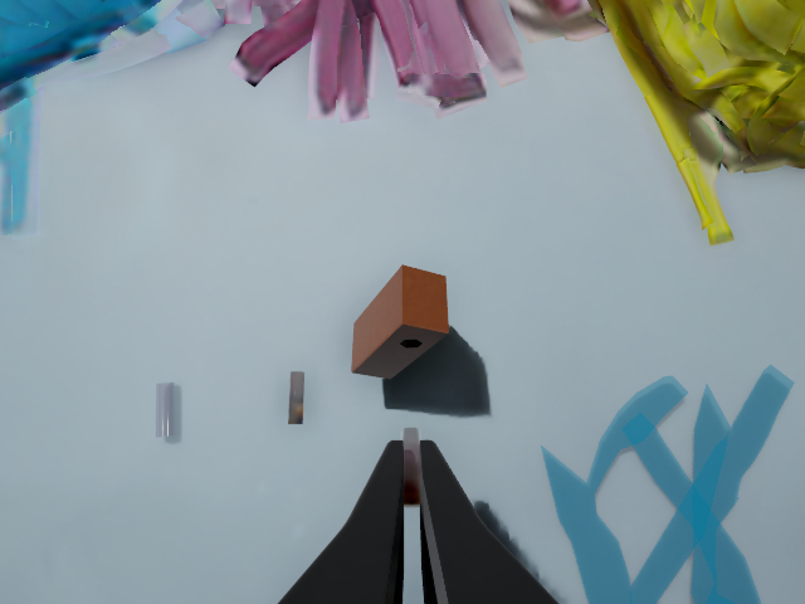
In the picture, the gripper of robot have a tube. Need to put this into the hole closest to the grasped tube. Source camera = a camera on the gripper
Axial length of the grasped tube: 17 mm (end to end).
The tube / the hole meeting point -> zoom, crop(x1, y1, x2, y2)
crop(250, 310, 500, 560)
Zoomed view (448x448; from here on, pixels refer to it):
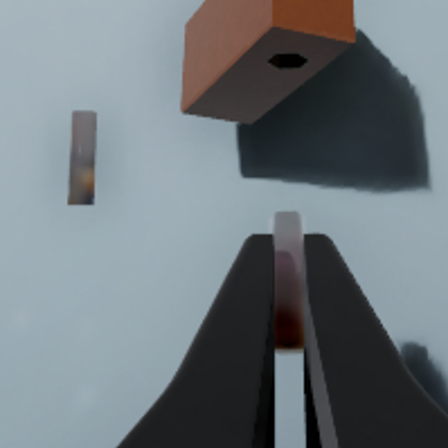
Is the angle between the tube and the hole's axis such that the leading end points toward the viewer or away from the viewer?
away
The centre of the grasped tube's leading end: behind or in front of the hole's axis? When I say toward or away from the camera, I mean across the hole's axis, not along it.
behind
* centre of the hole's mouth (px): [287, 61]
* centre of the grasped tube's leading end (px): [287, 218]
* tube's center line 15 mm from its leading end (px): [289, 332]
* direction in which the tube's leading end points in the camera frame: [0.00, -0.75, 0.66]
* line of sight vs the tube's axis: 64°
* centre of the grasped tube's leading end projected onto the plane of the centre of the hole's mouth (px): [286, 83]
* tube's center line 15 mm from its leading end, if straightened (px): [288, 338]
